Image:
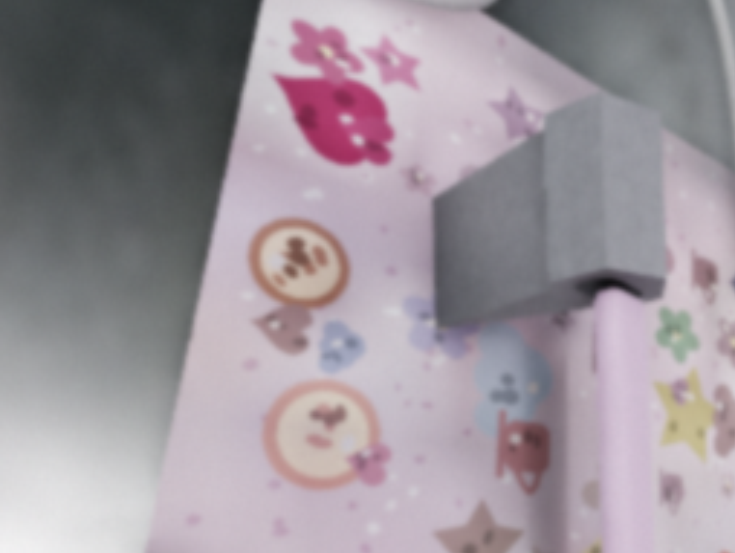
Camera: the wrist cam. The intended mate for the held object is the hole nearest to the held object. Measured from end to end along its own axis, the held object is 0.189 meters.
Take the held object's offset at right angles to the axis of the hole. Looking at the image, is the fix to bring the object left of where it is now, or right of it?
The fix is to bring it left.
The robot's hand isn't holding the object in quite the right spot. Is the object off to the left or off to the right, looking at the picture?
It's off to the right.
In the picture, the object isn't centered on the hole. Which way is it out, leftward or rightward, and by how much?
Rightward, 3 mm
